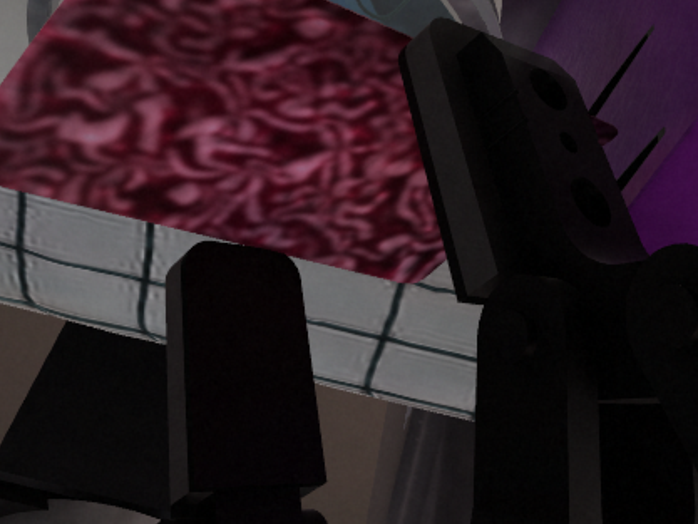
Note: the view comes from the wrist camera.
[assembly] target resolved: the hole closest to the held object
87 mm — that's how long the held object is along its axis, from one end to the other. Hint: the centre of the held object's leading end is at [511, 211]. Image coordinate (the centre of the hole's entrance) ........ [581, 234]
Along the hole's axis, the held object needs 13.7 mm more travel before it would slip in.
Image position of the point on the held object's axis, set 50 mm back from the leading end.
[276, 130]
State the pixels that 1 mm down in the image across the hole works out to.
5.6
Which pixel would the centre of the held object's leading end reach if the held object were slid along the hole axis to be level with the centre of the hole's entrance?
[580, 234]
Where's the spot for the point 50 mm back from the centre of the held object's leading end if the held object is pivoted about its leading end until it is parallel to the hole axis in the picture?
[248, 120]
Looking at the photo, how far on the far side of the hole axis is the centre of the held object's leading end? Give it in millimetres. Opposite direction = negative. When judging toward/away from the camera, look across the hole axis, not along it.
0
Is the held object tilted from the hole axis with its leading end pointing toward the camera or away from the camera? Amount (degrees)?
Away, 27 deg
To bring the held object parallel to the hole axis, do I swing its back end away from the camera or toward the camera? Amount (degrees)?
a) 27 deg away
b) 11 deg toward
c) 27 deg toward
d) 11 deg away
a
